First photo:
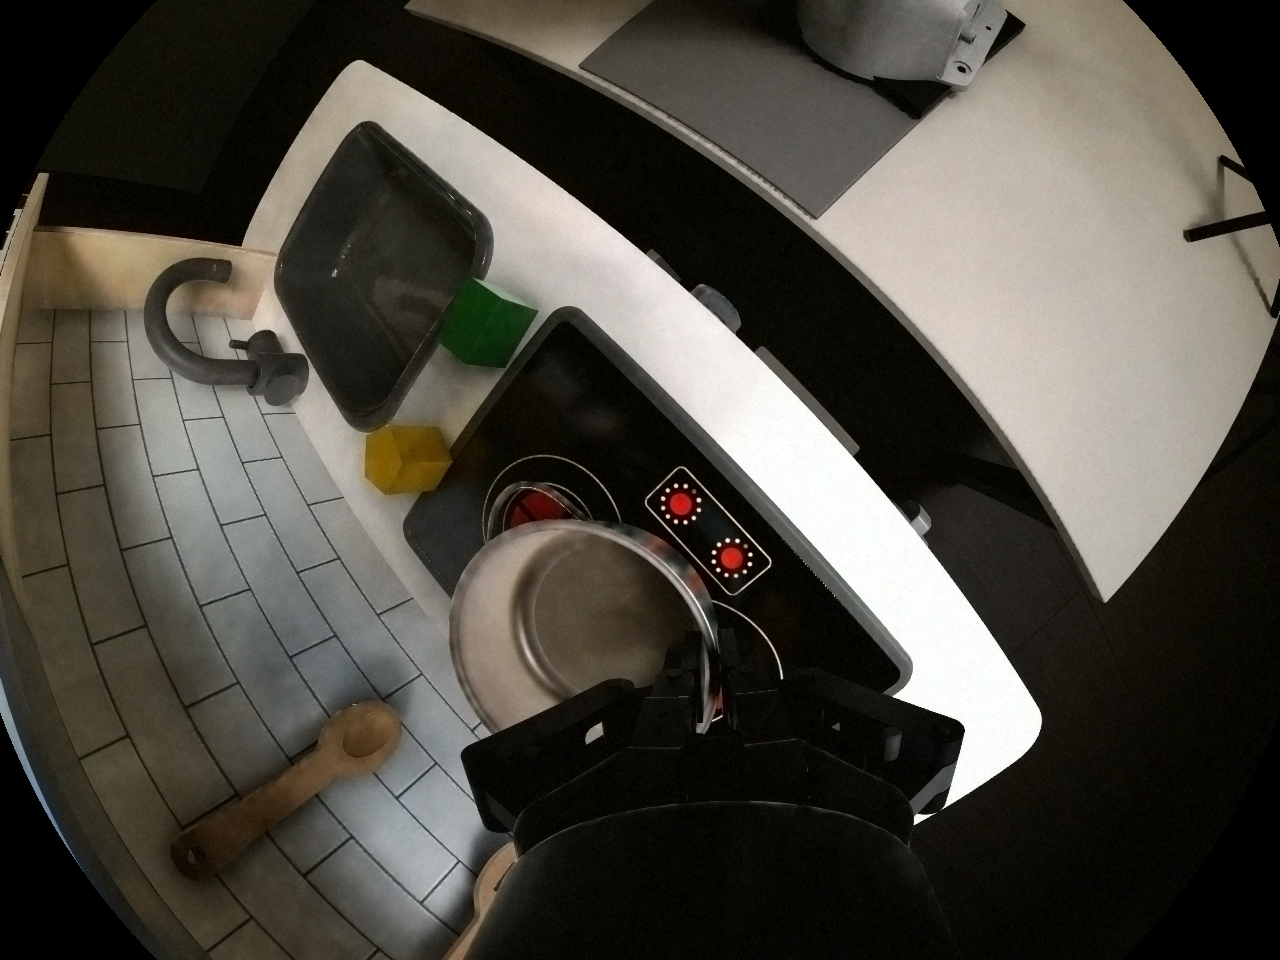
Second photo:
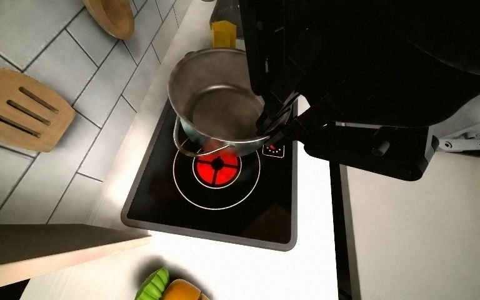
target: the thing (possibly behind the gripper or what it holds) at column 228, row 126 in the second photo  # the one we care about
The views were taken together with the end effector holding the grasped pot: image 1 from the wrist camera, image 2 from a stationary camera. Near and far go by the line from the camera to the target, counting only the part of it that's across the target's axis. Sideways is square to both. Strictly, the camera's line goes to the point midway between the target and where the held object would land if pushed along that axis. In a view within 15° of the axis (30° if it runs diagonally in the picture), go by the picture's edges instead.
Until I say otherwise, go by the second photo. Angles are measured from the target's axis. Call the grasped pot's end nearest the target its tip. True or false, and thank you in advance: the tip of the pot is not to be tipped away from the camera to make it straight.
False
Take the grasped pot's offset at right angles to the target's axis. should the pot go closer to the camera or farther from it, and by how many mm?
farther from the camera, 1.9 mm
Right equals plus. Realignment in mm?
1.0 mm
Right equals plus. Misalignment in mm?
-1.0 mm
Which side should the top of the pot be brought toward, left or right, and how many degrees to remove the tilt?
Left, 7°
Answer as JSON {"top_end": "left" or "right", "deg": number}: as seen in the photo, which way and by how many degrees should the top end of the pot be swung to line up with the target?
{"top_end": "left", "deg": 7}
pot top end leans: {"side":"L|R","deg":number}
{"side":"R","deg":7}
